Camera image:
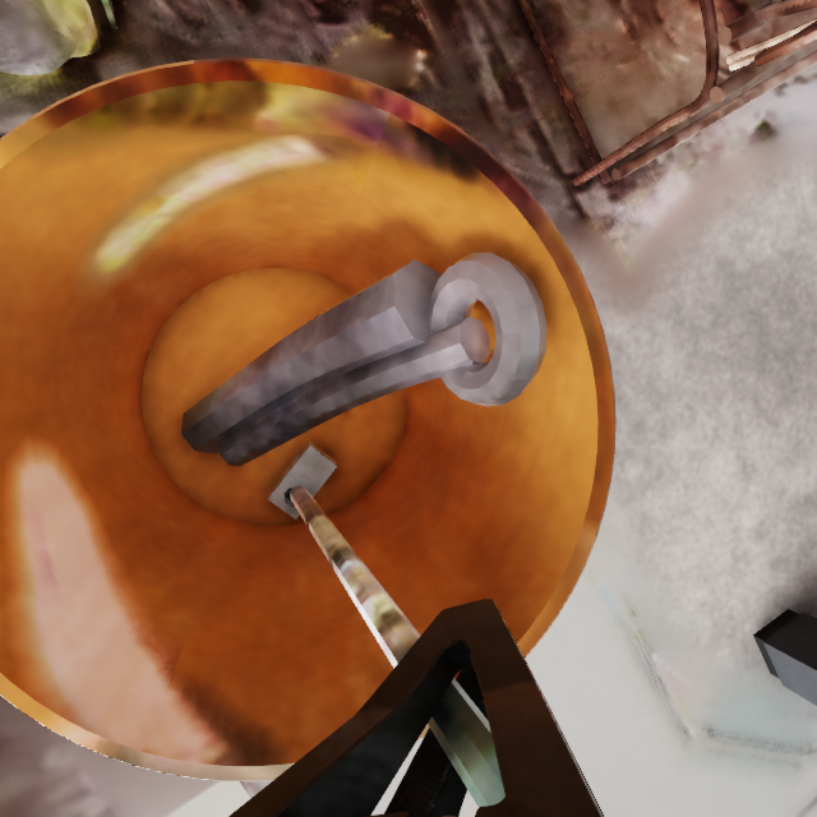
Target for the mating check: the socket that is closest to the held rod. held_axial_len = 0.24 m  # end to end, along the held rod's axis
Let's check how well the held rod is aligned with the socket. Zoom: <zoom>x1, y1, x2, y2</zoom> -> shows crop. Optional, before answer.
<zoom>230, 420, 360, 550</zoom>
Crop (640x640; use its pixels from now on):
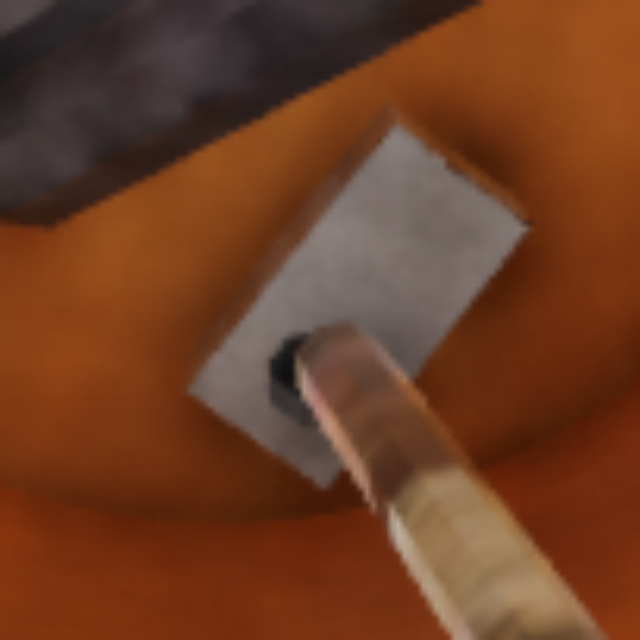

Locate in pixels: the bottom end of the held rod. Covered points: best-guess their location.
[337, 363]

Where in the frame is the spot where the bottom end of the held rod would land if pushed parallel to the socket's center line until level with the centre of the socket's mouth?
[337, 360]

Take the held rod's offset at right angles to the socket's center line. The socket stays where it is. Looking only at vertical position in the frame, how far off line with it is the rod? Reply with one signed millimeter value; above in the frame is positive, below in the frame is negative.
+2.1 mm

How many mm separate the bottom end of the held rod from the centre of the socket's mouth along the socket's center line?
Hard to tell when looking along the axis: roughly 0 to 20 mm. A look from the side would help.

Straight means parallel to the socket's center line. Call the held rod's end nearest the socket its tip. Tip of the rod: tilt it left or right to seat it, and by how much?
Right by 7°

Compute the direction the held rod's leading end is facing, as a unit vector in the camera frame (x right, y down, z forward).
[-0.35, -0.07, 0.94]

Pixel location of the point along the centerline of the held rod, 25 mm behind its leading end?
[373, 414]

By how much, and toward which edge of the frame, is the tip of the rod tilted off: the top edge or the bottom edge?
2° toward the top edge

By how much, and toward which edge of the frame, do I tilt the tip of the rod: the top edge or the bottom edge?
2° toward the bottom edge

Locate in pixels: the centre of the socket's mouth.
[313, 379]

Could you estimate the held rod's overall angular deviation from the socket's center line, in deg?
8
